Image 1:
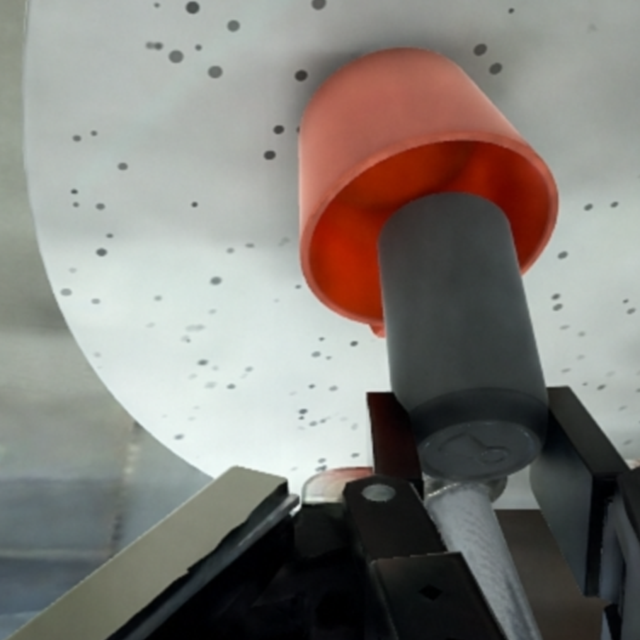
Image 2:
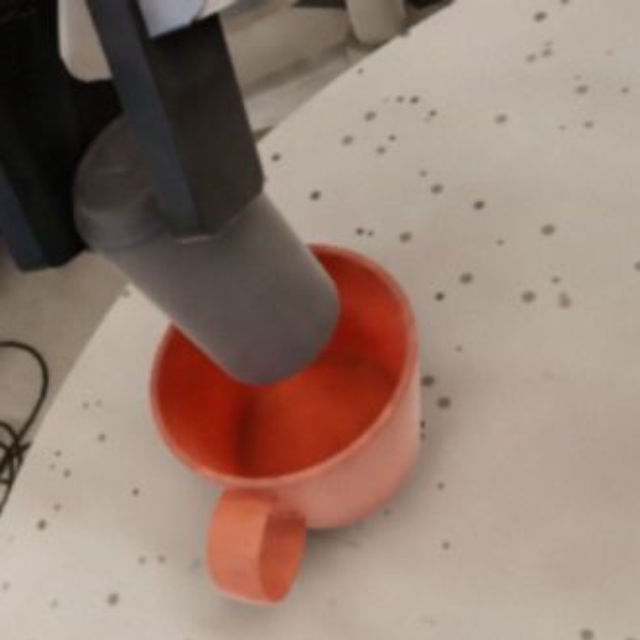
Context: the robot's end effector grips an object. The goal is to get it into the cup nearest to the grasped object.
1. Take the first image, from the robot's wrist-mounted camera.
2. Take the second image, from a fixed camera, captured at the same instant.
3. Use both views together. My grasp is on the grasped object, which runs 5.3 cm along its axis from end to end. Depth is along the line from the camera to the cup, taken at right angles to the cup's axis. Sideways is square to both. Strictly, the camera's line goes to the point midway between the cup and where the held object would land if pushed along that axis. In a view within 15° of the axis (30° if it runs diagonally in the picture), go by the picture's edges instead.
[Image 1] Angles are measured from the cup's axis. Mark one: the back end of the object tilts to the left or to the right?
left
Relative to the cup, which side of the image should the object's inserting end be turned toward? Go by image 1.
Left
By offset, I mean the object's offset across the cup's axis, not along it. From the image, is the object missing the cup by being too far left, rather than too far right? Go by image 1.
No
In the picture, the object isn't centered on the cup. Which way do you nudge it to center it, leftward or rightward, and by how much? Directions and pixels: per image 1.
Leftward, 2.8 mm
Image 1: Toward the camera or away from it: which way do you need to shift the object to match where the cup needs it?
Away
